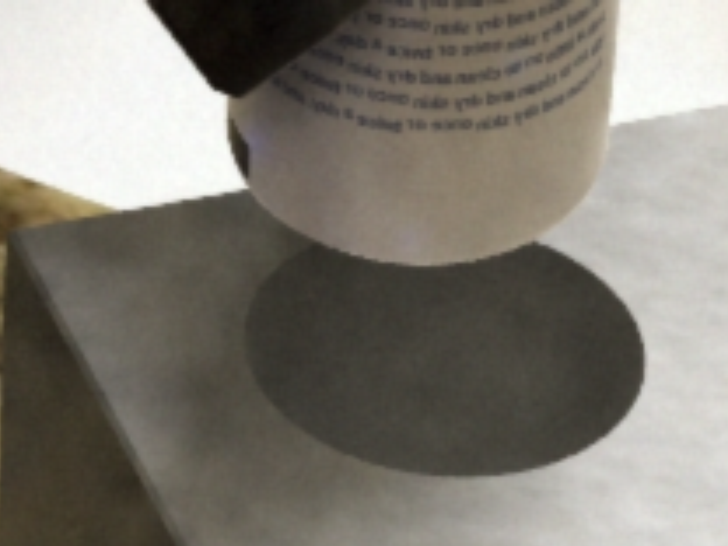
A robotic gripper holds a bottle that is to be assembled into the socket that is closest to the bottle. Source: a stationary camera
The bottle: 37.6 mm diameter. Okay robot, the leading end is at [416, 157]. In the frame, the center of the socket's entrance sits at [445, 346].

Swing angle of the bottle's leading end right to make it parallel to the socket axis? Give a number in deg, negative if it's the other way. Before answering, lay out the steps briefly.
Leading end at [416, 157]
10 mm back along its center line: [420, 78]
If it were straight, that would be at [424, 75]
The difference has a component of 3.5 px left
At about 10.28 px/mm, that's 3.5 / 10.28 = 0.3 mm
Its back end leans asin(0.3 / 10) = 2° that way, so its leading end points right
Final answer: -2
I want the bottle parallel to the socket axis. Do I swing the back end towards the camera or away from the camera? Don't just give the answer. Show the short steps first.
Leading end at [416, 157]
10 mm back along its center line: [420, 78]
If it were straight, that would be at [424, 75]
The difference has a component of 2.7 px towards the camera
At about 6.11 px/mm, that's 2.7 / 6.11 = 0.4 mm
Its back end leans asin(0.4 / 10) = 2° that way, so its leading end points away from the camera
Final answer: away
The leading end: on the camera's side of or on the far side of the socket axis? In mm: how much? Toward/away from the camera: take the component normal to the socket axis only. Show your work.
Leading end at [416, 157], socket at [445, 346]
Gap along the axis ≈ 20.0 mm
Pushed straight in, it lands at [401, 314]
Its miss has a component of 26.6 px away from the camera
Scale that way ≈ 6.24 px/mm
Offset = 26.6 / 6.24 = 4.3 mm
Final answer: 4.3 mm to the far side
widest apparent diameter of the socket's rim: 401 px
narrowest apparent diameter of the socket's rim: 253 px
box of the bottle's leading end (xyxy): [236, 44, 594, 275]
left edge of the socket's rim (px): [244, 325]
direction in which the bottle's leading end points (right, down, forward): [-0.09, 0.71, 0.70]
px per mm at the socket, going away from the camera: 6.3
